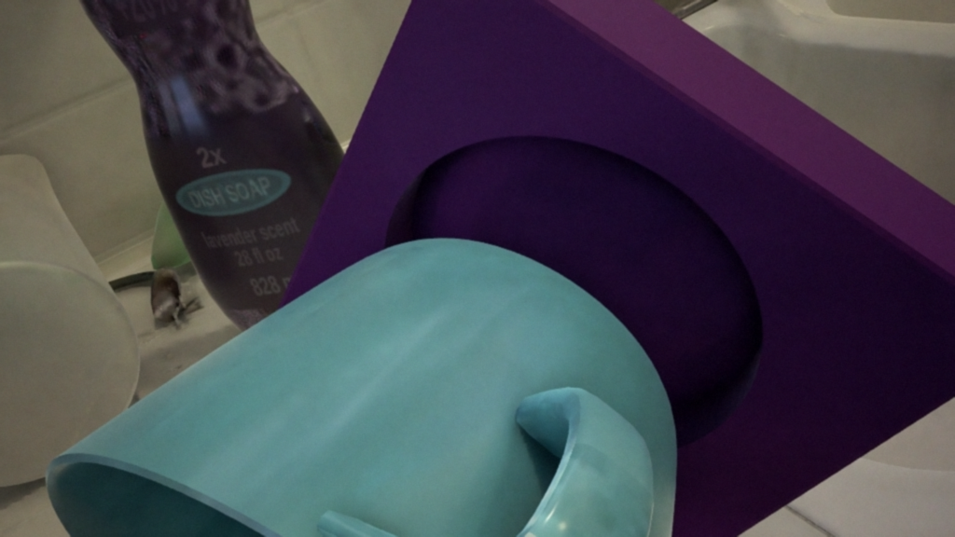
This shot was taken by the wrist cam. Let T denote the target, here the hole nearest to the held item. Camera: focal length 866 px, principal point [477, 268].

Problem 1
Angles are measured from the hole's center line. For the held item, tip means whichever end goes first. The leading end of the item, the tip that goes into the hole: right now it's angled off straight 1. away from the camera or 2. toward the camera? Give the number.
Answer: 2
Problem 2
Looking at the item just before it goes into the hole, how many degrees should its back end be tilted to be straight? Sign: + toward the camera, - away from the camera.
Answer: +9°
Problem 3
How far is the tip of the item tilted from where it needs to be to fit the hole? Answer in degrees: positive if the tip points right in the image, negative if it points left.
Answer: +3°
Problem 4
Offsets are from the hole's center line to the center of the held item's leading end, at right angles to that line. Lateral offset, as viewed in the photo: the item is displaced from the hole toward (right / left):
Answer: Left
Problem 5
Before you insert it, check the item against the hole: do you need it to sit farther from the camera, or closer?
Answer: Closer
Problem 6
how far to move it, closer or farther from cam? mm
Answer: closer, 2.7 mm
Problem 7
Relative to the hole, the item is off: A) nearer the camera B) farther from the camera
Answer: B
